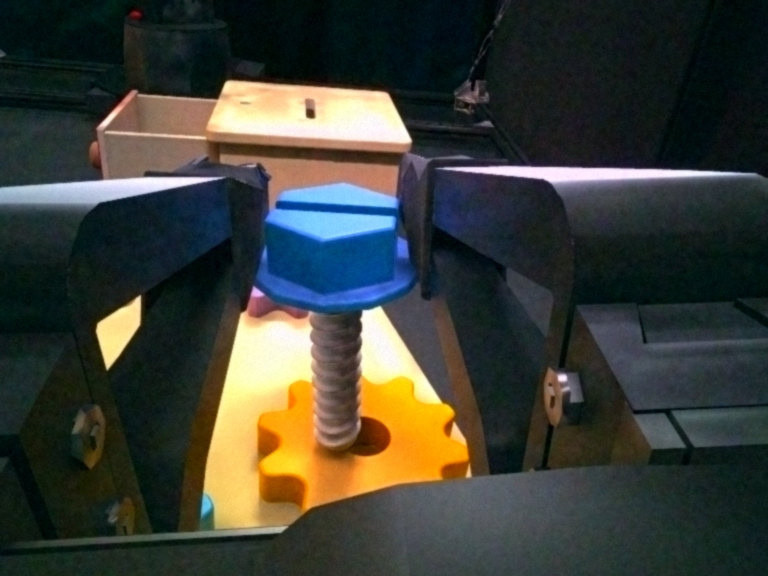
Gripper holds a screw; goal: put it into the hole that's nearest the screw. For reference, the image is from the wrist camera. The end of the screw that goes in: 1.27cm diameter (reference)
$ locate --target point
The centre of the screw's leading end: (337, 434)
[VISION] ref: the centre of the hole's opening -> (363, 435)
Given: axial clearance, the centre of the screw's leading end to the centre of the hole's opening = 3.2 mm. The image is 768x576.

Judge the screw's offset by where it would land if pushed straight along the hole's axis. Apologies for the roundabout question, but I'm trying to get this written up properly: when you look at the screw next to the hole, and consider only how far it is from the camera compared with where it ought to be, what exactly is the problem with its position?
It's too close to the camera
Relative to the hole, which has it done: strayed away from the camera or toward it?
toward
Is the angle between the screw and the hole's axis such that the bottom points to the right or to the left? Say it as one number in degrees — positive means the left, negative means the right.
-4
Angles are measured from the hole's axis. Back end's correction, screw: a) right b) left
a
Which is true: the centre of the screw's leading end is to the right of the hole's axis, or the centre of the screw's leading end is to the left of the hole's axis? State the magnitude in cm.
0.65 cm left
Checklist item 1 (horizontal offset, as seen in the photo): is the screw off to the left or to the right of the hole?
Left
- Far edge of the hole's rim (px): (364, 416)
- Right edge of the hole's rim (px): (390, 437)
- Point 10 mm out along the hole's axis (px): (367, 405)
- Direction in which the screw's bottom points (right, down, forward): [-0.03, 0.86, 0.51]
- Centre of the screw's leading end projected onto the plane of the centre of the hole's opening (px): (336, 443)
